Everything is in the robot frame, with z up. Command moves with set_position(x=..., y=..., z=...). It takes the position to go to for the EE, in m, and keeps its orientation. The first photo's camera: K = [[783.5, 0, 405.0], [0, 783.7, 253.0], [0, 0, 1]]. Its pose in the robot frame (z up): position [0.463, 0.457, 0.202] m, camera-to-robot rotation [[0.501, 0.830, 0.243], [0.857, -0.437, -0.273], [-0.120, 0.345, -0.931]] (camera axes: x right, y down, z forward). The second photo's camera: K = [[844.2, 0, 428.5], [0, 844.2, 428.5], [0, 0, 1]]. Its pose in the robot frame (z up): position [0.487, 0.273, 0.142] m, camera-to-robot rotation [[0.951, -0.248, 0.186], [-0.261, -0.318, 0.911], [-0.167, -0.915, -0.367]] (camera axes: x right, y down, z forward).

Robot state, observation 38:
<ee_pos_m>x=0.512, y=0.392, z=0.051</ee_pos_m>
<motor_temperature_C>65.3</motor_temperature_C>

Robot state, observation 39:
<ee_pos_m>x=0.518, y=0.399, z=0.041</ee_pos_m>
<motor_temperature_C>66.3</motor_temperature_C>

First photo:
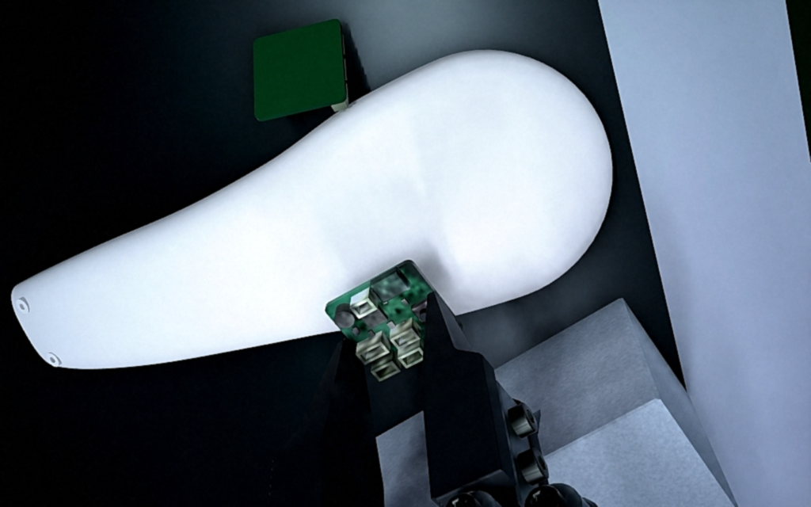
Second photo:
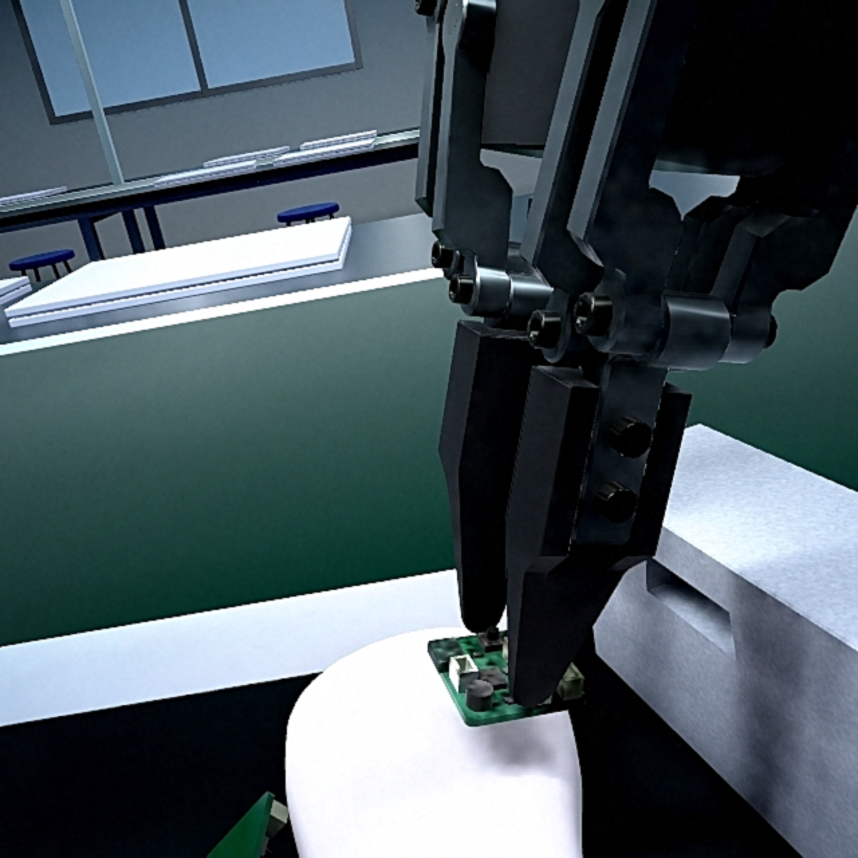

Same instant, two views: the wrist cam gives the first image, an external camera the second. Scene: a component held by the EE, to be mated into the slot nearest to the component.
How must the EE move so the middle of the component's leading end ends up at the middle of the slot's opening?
set_position(x=0.547, y=0.402, z=0.041)
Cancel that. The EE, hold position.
set_position(x=0.518, y=0.399, z=0.041)
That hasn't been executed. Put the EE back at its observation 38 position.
set_position(x=0.512, y=0.392, z=0.051)
